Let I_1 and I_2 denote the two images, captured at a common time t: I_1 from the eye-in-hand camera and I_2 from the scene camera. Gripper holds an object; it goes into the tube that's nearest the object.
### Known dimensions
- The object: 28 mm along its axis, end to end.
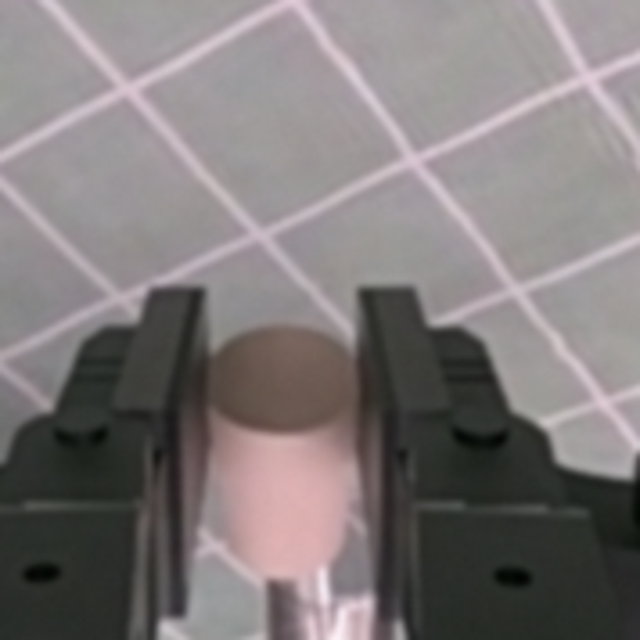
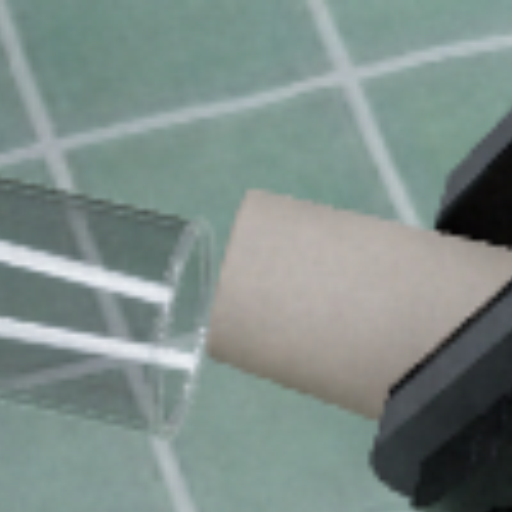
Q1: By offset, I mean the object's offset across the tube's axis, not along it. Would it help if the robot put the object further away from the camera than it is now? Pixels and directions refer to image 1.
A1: Yes
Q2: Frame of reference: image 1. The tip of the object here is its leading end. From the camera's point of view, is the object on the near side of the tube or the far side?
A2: The near side.
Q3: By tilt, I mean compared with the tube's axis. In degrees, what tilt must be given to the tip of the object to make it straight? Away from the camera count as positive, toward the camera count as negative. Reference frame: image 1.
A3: +7°
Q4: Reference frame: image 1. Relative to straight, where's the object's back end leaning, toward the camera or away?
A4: It's leaning away from the camera.
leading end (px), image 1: [284, 533]
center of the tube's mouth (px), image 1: [335, 536]
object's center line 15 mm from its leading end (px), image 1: [283, 452]
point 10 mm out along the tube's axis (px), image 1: [336, 491]
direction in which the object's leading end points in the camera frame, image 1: [0.03, 0.83, 0.56]
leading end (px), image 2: [226, 272]
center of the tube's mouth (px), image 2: [189, 332]
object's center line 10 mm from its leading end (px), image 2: [331, 305]
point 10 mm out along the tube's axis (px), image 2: [297, 357]
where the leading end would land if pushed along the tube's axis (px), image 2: [207, 268]
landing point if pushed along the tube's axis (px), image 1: [284, 541]
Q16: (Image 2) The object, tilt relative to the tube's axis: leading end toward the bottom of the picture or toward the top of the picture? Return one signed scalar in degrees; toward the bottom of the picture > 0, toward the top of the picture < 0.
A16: -4
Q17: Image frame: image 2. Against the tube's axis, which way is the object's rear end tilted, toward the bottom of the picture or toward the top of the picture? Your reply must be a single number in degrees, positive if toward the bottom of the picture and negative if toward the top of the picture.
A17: 4
